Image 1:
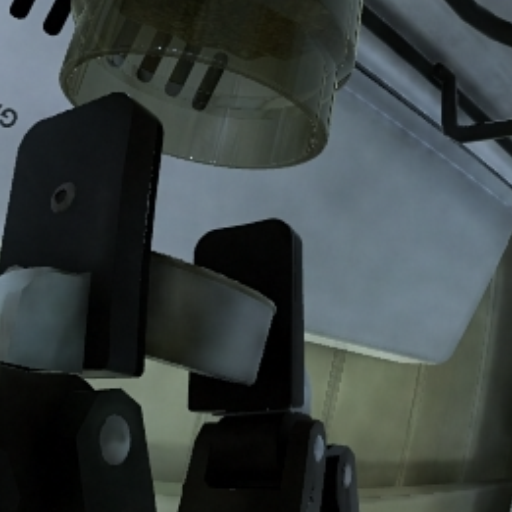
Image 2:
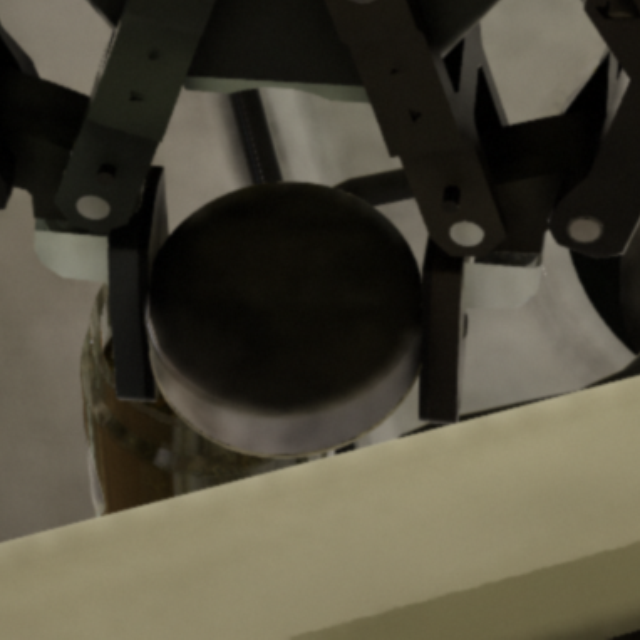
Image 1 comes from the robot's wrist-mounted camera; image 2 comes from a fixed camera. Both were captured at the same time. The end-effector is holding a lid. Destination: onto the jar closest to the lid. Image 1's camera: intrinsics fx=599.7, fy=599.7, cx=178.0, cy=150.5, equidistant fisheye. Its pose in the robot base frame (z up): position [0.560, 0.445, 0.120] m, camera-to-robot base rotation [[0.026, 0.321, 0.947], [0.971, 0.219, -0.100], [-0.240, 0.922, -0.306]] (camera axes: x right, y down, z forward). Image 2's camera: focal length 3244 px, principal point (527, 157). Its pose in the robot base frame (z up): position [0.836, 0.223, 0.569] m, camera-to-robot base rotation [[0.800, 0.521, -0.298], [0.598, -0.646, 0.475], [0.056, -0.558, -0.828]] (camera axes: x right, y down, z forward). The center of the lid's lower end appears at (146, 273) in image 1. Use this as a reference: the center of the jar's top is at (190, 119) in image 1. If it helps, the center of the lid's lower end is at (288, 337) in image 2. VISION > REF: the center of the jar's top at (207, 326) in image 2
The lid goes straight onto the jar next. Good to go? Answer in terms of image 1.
Not yet. Swing the lid's rear end 3 degrees right and 3 degrees away from the camera, pivoting on its leading end. Move the lid 1 mm right and 21 mm toward the camera. Then slide it straight on.
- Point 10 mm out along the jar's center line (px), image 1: (173, 184)
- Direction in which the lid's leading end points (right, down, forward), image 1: [0.28, -0.89, 0.35]
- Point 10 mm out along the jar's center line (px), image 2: (205, 295)
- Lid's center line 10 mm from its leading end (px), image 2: (283, 306)
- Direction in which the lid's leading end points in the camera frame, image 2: [0.01, 0.56, 0.83]
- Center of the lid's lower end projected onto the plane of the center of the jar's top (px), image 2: (289, 401)
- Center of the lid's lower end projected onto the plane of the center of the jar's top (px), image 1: (176, 158)
